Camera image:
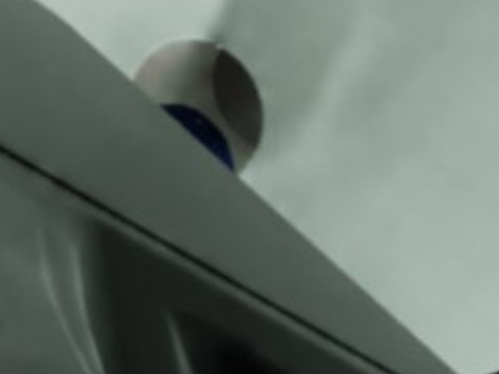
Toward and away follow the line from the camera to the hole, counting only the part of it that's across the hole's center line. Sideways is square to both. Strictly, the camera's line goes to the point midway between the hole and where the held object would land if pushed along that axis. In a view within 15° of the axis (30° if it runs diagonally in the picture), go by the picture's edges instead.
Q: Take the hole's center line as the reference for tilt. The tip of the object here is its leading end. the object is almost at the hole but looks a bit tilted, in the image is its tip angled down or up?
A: its tip is angled down.
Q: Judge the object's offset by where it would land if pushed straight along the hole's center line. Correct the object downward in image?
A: No
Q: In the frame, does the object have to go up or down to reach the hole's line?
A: It has to go up in the frame.
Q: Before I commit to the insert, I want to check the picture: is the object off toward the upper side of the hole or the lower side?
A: It's off toward the lower side in the picture.
